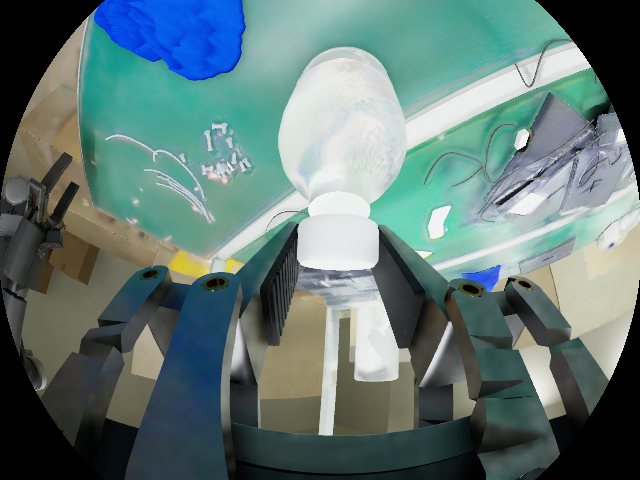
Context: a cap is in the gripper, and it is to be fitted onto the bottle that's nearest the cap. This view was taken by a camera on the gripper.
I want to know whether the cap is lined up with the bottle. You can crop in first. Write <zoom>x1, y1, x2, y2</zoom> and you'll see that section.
<zoom>250, 140, 400, 290</zoom>
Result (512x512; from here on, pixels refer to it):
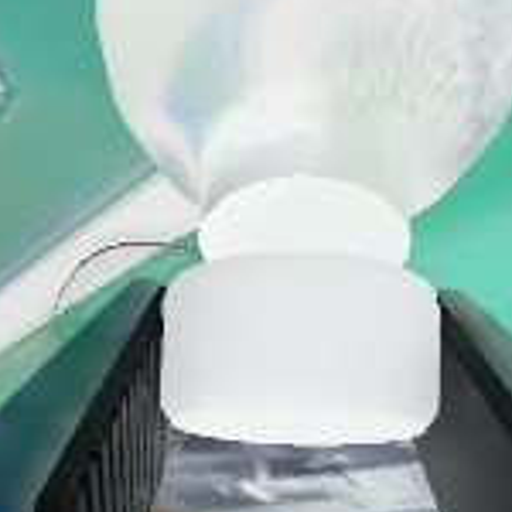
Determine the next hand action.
Swing the cap's tail end 15° towards the camera, pivoting on its leading end. Shift the cap 2.7 mm away from the camera. Then guide it straight on.
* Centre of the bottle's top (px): [304, 246]
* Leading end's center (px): [301, 299]
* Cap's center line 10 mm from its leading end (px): [299, 374]
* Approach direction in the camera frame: [0.06, -0.87, 0.49]
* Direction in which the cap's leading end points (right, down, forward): [0.04, -0.97, 0.25]
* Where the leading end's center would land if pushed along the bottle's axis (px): [302, 234]
